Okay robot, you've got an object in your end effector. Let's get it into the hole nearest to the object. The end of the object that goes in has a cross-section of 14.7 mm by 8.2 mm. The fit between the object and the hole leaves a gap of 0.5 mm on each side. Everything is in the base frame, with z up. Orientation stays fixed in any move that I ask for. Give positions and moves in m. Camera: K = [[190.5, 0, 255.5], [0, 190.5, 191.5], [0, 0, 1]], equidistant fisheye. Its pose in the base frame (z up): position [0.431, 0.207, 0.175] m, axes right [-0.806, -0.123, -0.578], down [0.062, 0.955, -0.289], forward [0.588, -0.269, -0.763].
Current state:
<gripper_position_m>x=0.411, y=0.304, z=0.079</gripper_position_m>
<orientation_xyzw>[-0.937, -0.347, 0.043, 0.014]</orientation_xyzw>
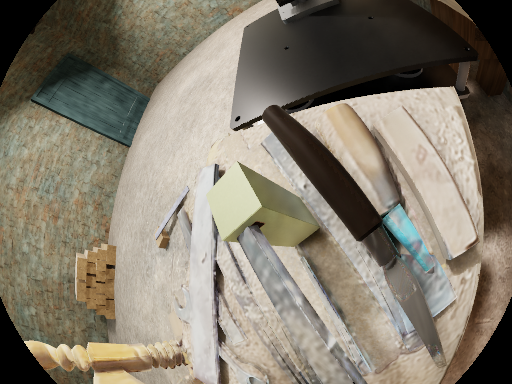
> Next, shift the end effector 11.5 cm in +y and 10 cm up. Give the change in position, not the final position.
x=0.000, y=0.115, z=0.100
